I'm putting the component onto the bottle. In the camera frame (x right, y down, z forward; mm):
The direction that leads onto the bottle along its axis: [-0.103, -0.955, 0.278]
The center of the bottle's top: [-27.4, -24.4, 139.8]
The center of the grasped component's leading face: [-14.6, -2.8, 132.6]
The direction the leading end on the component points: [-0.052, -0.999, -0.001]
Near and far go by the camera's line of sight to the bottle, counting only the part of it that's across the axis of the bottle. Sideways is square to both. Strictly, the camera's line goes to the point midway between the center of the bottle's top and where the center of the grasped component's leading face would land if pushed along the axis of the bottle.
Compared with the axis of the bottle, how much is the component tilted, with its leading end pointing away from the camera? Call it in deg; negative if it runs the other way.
-16

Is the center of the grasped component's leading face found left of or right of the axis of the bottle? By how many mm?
10.2 mm right

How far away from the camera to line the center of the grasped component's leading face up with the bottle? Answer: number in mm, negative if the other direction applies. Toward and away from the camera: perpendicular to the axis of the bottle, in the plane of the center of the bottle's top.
2.1
